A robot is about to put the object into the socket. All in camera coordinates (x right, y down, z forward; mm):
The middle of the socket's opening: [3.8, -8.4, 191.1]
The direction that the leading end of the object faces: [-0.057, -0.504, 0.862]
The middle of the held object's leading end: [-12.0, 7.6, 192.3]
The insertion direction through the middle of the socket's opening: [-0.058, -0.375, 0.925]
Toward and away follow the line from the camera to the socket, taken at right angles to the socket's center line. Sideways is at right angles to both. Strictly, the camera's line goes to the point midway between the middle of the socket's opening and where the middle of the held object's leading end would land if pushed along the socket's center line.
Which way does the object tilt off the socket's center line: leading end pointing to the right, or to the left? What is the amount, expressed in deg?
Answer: 0.8° right

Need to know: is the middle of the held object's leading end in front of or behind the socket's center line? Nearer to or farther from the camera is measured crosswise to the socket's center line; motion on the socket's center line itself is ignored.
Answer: Behind

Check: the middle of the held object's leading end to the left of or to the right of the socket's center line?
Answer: Left

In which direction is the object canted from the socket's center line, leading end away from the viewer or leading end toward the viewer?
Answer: Toward
